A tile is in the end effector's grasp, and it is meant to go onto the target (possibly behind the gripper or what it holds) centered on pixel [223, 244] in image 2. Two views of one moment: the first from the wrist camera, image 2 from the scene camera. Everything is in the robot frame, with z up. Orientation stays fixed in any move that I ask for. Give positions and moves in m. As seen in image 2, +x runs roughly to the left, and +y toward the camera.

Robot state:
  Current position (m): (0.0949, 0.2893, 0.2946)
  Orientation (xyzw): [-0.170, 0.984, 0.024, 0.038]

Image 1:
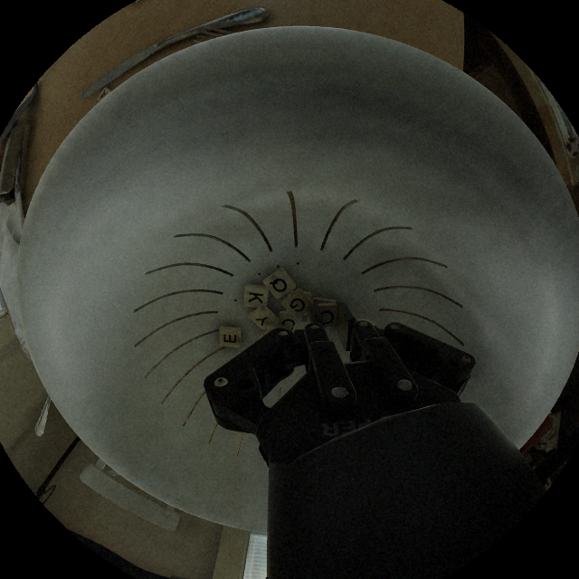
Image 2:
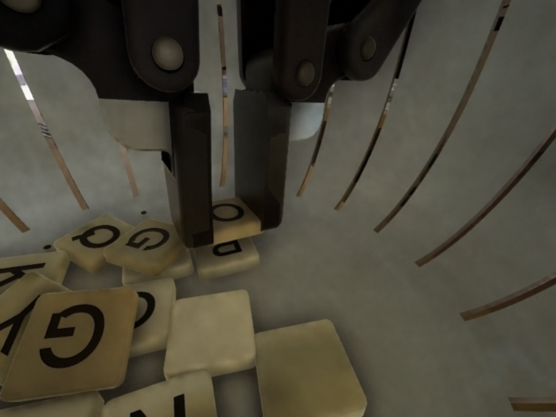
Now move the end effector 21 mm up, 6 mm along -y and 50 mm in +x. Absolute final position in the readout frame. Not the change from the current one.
(0.1449, 0.2833, 0.3156)
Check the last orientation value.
[-0.170, 0.984, 0.024, 0.038]
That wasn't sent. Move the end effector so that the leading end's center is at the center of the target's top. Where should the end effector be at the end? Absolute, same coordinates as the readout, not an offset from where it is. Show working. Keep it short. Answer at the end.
Now at (0.0949, 0.2893, 0.2946)
Move by (0.0011, 0.0012, -0.0069)
x: 0.0949 + 0.0011 = 0.0960
y: 0.2893 + 0.0012 = 0.2905
z: 0.2946 - 0.0069 = 0.2877
Final answer: (0.0960, 0.2905, 0.2877)
